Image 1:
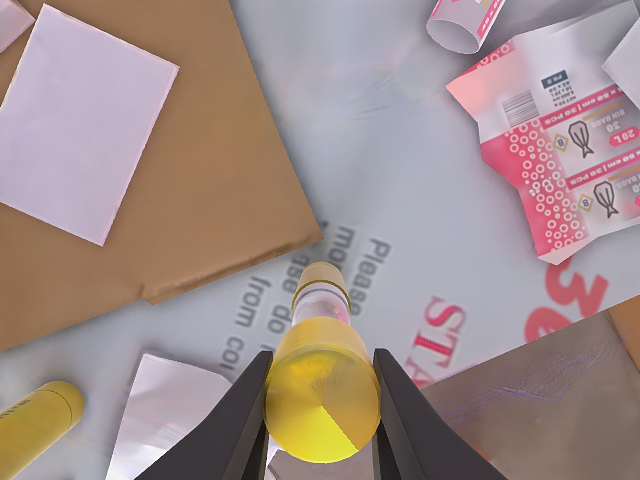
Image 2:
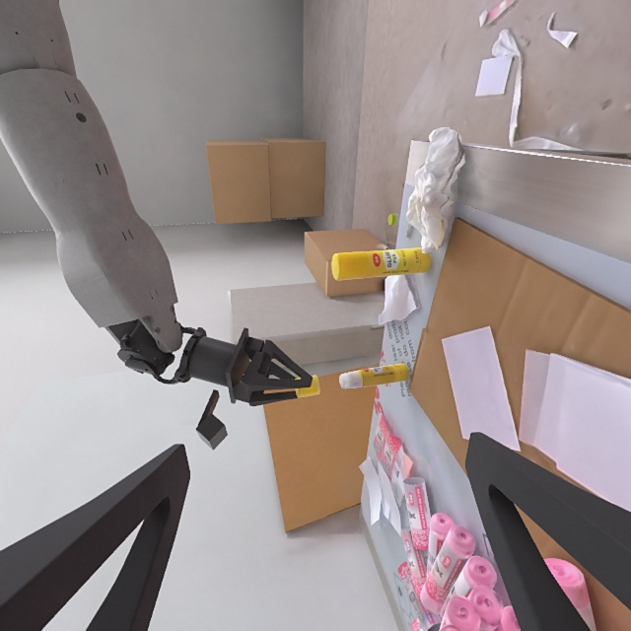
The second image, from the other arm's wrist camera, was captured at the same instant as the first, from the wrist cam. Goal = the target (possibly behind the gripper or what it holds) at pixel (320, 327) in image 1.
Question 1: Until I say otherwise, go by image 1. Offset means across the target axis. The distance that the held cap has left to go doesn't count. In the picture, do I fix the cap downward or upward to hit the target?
Fix it upward in the picture.
